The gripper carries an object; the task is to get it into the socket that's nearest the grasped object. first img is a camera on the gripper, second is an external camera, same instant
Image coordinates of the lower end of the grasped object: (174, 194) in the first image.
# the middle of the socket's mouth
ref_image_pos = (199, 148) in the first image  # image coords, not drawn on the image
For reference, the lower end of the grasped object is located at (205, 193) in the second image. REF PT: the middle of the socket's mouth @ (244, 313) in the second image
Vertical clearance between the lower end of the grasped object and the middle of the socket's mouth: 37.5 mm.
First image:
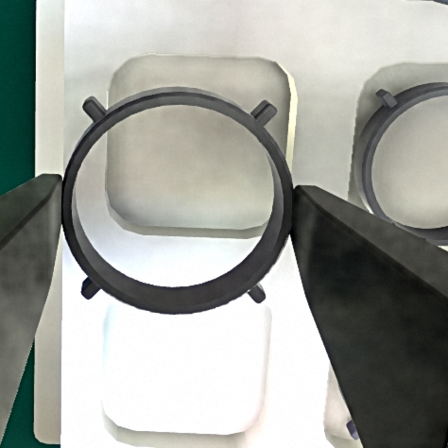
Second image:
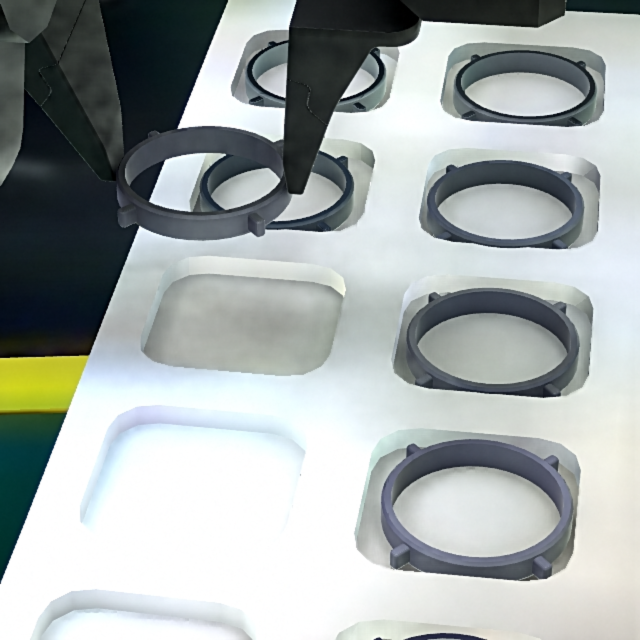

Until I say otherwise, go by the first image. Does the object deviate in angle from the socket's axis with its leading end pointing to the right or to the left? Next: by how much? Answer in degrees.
0°
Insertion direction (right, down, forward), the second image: [0.01, 0.81, 0.59]
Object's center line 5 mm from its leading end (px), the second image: (204, 177)
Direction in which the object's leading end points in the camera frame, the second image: [0.00, 0.81, 0.58]
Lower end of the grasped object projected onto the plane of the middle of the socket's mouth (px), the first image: (165, 143)
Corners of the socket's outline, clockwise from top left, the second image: (170, 252), (351, 267), (324, 380), (129, 363)
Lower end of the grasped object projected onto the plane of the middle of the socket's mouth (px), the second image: (210, 308)
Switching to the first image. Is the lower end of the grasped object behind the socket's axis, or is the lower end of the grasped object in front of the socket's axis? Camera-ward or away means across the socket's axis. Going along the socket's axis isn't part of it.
In front
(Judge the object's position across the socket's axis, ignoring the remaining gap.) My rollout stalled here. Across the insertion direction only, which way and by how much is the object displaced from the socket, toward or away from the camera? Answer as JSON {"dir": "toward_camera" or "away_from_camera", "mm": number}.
{"dir": "toward_camera", "mm": 4}
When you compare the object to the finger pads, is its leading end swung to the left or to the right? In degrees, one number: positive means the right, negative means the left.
-1
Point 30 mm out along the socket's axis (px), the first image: (214, 187)
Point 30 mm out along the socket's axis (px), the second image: (241, 222)
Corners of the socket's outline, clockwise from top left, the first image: (107, 50), (301, 57), (286, 241), (102, 234)
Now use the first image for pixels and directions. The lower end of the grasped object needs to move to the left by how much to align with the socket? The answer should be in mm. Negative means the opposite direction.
-9
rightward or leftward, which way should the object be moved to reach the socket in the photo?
rightward
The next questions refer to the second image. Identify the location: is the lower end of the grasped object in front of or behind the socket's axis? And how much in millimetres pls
Behind, 3 mm
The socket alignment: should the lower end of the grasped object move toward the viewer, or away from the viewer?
Toward
